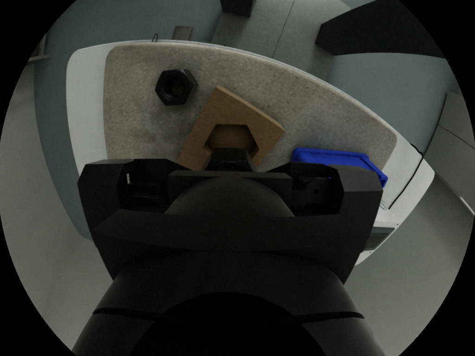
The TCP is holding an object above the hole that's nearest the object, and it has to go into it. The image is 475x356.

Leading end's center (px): [229, 170]
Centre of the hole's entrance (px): [230, 148]
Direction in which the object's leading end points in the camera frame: [-0.02, -0.58, 0.82]

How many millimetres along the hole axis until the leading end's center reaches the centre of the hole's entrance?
Hard to tell from this far: probably 16 to 36 mm. A closer look would help.
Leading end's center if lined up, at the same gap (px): [229, 157]
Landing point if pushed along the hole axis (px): [230, 160]

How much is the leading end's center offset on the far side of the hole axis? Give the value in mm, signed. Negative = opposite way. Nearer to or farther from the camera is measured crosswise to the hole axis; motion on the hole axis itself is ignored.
15.5
